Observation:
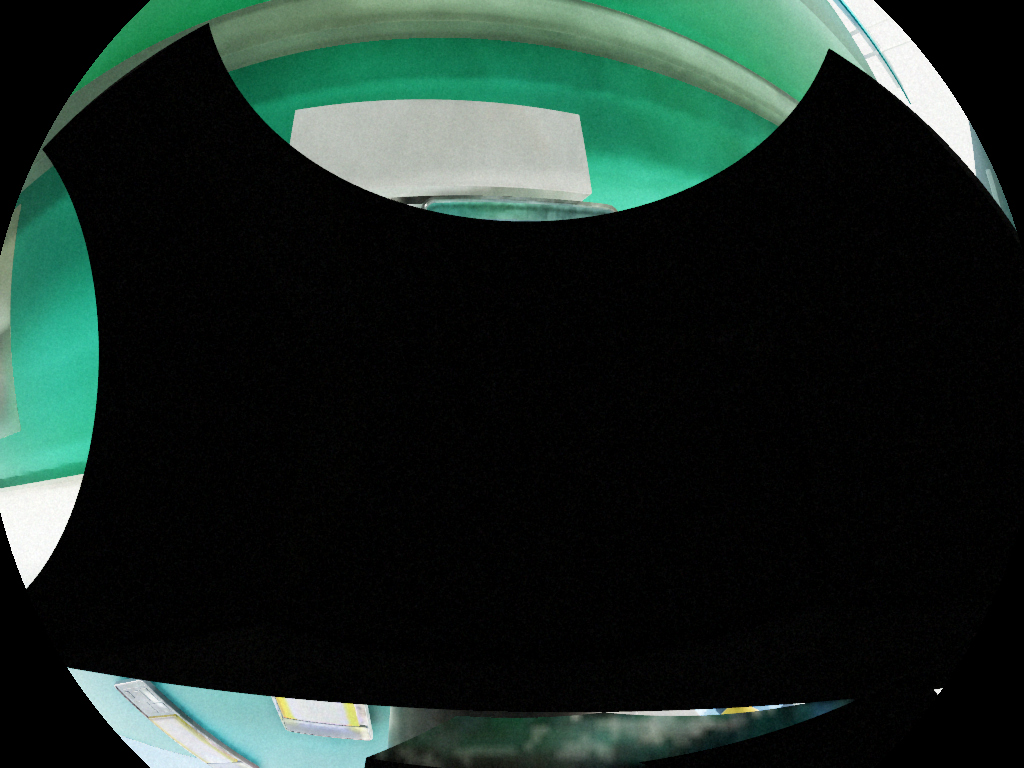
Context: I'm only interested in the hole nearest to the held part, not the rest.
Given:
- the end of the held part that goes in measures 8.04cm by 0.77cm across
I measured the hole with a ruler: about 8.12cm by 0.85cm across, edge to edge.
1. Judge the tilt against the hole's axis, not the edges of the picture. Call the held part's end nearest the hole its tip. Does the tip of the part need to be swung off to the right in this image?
No.

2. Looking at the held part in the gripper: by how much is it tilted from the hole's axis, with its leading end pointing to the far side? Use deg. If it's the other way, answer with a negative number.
-1

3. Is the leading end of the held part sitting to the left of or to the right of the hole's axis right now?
Right

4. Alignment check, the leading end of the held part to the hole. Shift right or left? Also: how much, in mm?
Left, 32 mm

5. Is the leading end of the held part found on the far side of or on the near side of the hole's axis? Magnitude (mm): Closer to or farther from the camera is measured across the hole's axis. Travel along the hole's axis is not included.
Near side, 6 mm

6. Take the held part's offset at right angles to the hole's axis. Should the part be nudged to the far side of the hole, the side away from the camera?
Yes

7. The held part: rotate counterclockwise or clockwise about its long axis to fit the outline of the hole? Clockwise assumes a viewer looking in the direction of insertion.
Clockwise
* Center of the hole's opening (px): [443, 199]
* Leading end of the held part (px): [521, 199]
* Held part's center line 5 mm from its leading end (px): [521, 210]
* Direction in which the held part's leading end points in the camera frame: [0.04, -0.99, -0.13]
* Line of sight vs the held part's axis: 68 deg
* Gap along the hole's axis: 5 mm
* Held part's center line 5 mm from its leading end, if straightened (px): [522, 210]
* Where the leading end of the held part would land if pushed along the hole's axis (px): [520, 187]
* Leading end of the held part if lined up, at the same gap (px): [443, 210]
